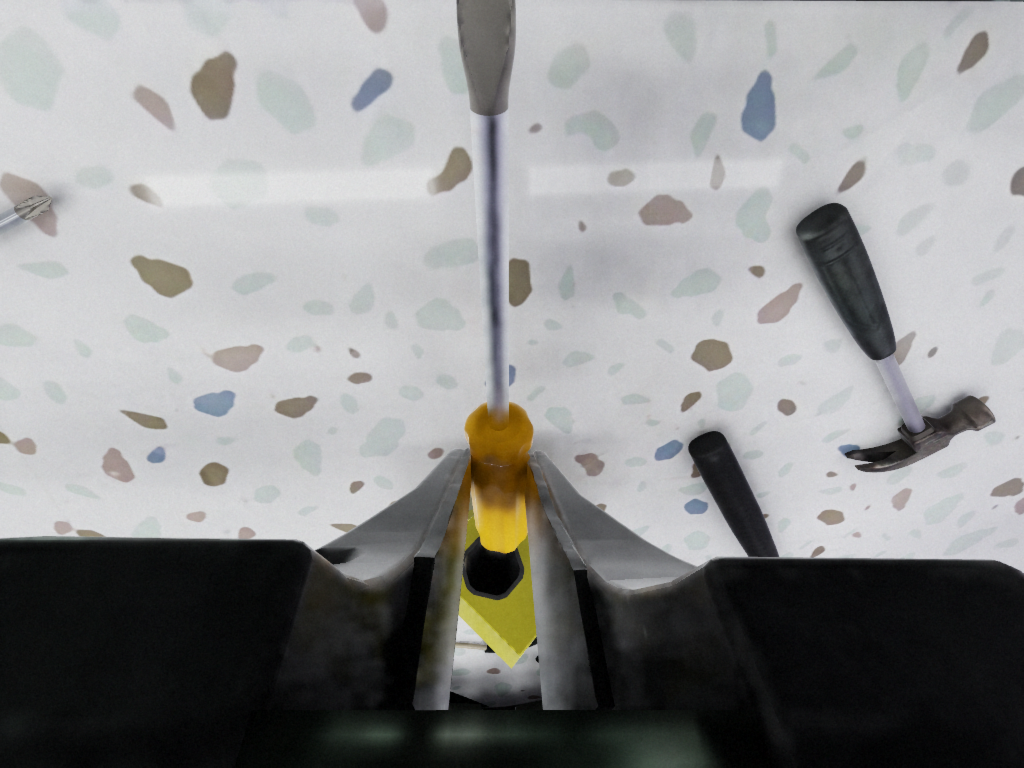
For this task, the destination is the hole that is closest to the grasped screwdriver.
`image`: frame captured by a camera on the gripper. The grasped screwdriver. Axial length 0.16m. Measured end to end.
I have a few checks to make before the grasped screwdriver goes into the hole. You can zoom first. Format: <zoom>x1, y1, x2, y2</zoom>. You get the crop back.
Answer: <zoom>380, 380, 610, 610</zoom>
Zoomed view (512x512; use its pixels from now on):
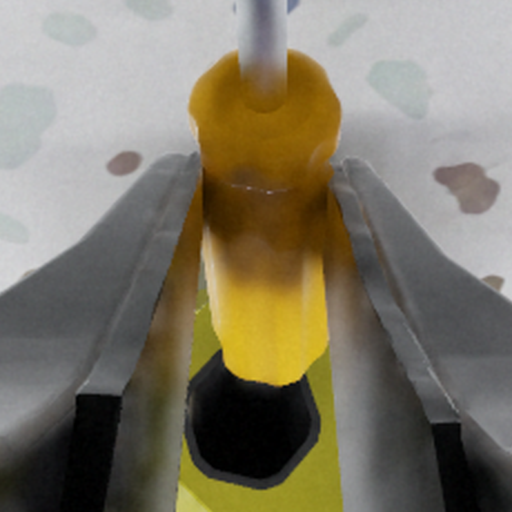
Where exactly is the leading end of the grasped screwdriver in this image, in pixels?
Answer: (271, 334)
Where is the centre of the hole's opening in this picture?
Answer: (249, 414)
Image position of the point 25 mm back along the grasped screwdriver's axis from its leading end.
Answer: (269, 264)
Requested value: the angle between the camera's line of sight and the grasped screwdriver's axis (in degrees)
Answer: 22
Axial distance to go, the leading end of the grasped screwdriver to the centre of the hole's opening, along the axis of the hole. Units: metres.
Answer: Unclear from nearly end-on: probably 0.0230 to 0.0460 m. A side view would help.
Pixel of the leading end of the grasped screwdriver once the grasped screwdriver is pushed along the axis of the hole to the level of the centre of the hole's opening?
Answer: (260, 394)
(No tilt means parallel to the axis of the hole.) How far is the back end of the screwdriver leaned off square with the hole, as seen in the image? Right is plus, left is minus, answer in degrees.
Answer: -4°
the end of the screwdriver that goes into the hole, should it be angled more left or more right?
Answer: left
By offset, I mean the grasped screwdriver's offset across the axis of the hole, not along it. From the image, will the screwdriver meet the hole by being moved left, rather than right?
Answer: Yes
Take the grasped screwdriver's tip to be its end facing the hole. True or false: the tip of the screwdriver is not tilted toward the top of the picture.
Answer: True
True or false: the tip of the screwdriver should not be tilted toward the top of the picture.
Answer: False
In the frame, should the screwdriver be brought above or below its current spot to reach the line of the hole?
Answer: Below
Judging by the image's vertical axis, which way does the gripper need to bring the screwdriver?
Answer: Down
